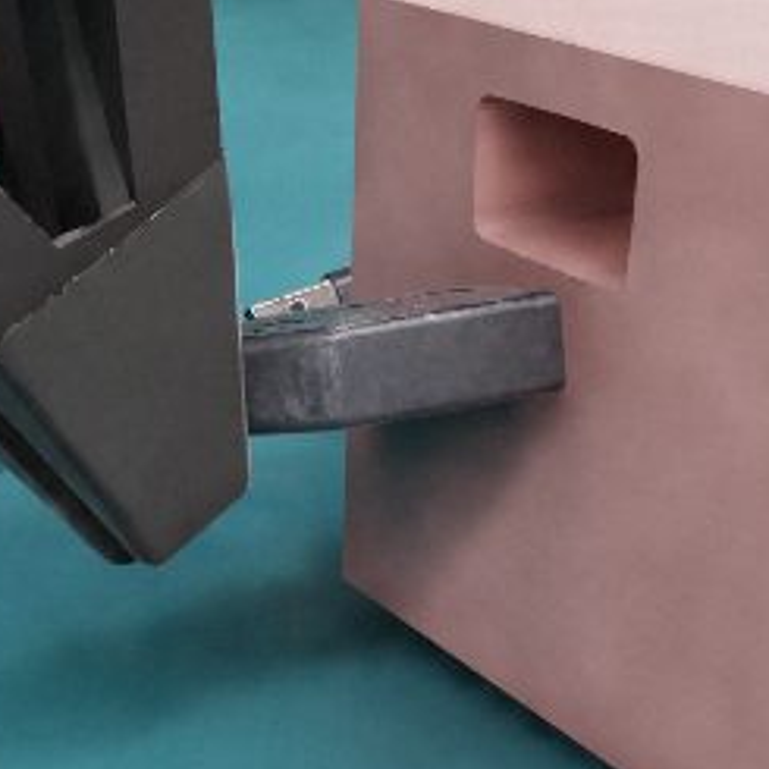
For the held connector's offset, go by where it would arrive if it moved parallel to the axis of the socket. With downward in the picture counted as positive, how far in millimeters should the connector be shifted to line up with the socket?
-12 mm
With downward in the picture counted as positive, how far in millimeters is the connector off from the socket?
+12 mm
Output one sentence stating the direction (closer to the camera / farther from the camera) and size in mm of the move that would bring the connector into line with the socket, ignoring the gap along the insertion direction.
Move it 7 mm closer to the camera.
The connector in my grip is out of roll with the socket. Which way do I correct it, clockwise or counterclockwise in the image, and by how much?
Clockwise, by 14°.
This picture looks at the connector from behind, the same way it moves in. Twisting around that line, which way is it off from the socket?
Counterclockwise.
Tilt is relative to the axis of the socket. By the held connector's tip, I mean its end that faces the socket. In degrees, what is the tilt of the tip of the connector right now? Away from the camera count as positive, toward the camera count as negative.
-3°
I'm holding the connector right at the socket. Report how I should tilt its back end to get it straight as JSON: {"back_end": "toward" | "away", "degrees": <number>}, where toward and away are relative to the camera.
{"back_end": "toward", "degrees": 3}
